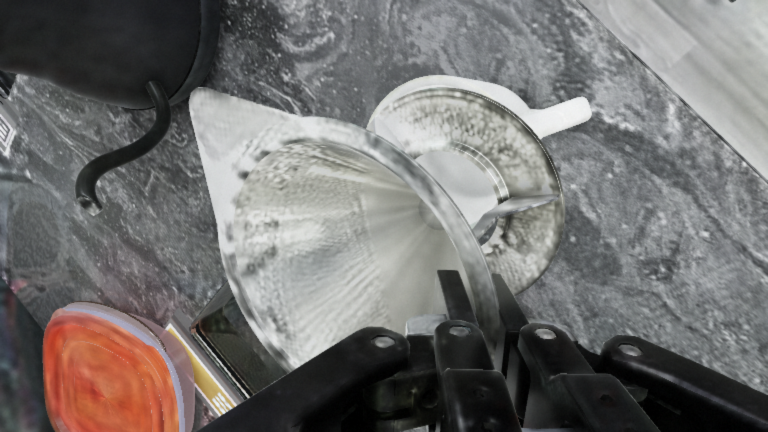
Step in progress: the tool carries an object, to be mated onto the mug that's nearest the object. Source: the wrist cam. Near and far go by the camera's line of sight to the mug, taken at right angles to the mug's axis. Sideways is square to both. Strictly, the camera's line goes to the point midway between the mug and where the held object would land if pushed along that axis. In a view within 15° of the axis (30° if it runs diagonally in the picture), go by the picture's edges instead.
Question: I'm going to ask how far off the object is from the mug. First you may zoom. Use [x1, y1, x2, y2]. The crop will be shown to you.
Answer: [280, 0, 700, 420]
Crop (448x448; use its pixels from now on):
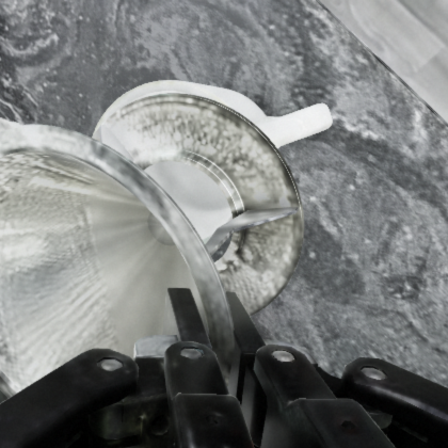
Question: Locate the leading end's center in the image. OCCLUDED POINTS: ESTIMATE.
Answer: [179, 215]
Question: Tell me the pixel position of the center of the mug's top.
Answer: [165, 171]
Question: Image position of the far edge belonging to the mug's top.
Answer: [97, 210]
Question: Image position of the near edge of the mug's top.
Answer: [243, 126]
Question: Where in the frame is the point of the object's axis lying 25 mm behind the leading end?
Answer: [151, 237]
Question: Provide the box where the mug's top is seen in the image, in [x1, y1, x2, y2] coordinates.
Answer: [87, 81, 254, 255]
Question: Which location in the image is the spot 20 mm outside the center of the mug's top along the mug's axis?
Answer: [149, 178]
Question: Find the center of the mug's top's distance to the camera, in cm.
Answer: 25.7 cm
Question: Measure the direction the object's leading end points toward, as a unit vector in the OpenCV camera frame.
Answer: [0.52, -0.35, 0.78]
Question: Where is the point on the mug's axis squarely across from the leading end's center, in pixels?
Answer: [146, 179]
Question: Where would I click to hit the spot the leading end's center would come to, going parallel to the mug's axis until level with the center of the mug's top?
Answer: [195, 204]
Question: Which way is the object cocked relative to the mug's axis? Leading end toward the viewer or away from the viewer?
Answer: Toward
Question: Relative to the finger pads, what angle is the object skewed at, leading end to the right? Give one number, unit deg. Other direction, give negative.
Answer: 32
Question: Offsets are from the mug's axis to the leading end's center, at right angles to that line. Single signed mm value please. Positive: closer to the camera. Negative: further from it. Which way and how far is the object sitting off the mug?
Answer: 5.2
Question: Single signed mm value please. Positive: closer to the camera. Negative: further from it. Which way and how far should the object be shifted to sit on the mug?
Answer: -5.2
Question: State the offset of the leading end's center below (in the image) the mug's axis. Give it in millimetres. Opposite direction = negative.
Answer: 20.0
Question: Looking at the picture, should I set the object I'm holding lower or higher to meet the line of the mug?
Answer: higher
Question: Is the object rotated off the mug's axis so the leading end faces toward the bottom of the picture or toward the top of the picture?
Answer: Up
